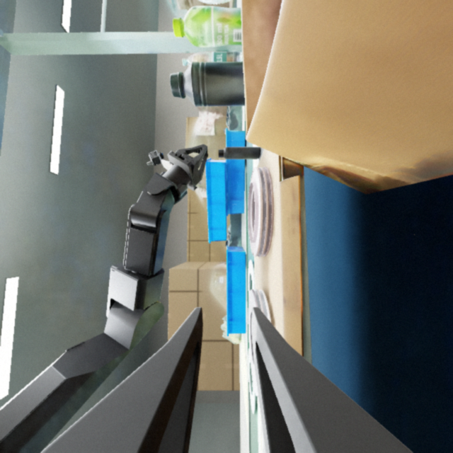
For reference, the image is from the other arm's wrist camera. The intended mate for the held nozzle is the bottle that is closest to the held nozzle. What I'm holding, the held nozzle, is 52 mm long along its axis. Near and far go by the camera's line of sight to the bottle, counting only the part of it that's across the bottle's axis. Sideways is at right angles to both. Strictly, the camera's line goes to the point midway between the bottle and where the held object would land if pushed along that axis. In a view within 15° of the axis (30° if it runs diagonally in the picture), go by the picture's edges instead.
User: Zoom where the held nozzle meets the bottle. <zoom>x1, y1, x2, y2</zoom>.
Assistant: <zoom>170, 90, 270, 190</zoom>
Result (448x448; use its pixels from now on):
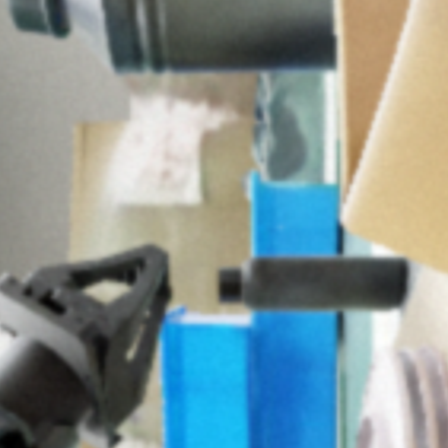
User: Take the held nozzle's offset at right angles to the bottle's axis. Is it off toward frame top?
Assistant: Yes
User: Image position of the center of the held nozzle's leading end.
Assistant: [168, 274]
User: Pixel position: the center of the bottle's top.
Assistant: [218, 285]
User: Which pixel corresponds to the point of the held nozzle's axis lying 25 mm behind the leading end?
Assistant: [126, 274]
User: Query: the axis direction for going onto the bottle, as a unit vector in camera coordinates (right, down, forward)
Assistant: [1.00, -0.01, -0.01]
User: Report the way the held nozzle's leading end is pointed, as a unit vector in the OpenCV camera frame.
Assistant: [1.00, -0.01, 0.01]
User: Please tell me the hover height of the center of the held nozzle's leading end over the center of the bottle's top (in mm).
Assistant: 30 mm
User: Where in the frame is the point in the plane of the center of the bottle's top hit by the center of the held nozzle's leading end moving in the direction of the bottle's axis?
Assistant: [218, 274]
